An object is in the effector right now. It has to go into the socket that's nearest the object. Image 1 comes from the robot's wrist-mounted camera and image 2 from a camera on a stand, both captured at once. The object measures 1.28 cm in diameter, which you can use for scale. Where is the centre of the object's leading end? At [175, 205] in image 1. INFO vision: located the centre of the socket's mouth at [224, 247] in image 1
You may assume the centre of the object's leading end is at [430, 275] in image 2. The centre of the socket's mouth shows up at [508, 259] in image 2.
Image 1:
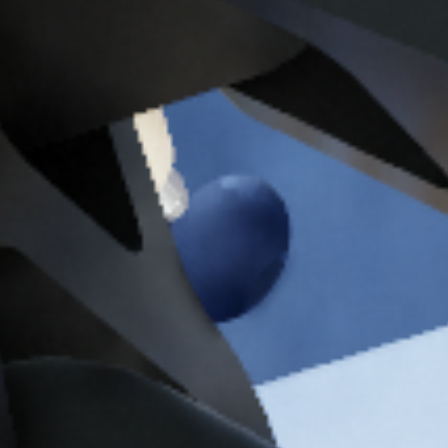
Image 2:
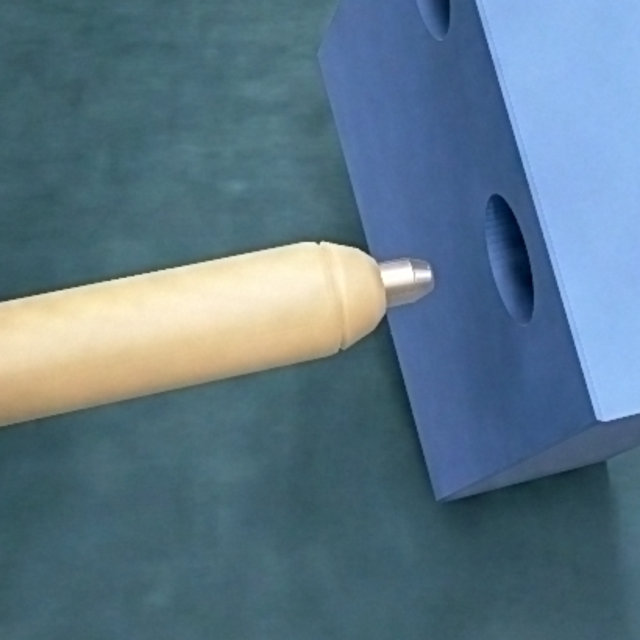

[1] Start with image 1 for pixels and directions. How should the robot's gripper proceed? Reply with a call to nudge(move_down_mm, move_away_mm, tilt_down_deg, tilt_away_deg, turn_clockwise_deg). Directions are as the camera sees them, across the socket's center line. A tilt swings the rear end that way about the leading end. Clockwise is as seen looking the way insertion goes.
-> nudge(-0.2, 0.5, 0, 1, 0)
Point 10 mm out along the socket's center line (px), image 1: [169, 197]
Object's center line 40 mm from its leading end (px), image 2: [74, 348]
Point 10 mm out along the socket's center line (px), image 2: [425, 279]
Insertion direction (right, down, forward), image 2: [0.95, -0.20, 0.23]
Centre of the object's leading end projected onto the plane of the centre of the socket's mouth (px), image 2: [509, 257]
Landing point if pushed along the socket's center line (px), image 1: [226, 251]
